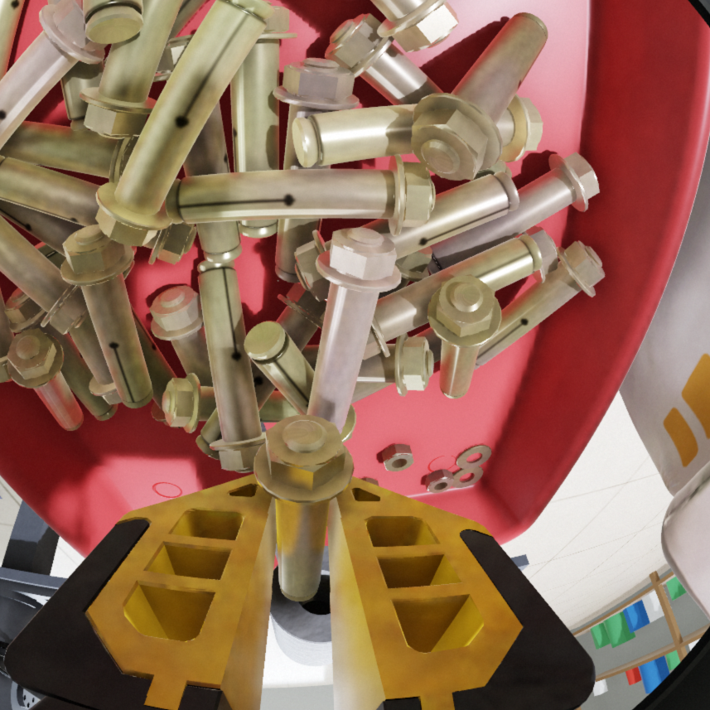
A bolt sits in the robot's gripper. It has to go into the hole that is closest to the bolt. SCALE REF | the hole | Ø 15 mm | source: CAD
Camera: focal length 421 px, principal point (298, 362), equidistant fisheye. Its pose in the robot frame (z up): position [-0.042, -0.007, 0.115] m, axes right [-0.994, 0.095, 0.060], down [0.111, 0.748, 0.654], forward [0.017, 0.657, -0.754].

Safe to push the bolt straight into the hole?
Not yet. Tilt the bolt's back end 7.6 degrees nearer to the camera, pivoting on its leading end. Shift the bolt 6.5 mm to the right and 2.0 mm further from the camera. Then push it straight in.
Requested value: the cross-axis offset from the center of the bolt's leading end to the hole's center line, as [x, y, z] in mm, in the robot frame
[-6.8, 0.7, -1.0]
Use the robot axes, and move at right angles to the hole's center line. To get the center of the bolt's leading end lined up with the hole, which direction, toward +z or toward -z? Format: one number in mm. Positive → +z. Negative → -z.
-1.0
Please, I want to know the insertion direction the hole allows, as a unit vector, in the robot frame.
[0.10, 1.00, 0.00]
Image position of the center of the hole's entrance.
(321, 592)
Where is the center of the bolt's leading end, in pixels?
(299, 585)
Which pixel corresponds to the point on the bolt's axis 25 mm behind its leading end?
(301, 539)
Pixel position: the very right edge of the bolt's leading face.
(318, 587)
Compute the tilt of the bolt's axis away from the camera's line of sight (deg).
26.4 degrees
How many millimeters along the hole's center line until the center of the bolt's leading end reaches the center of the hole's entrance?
10.9 mm
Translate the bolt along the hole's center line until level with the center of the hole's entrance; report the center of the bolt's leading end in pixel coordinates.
(299, 596)
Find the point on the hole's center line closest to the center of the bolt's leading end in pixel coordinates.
(322, 580)
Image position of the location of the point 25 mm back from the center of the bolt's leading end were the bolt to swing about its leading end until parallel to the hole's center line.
(299, 551)
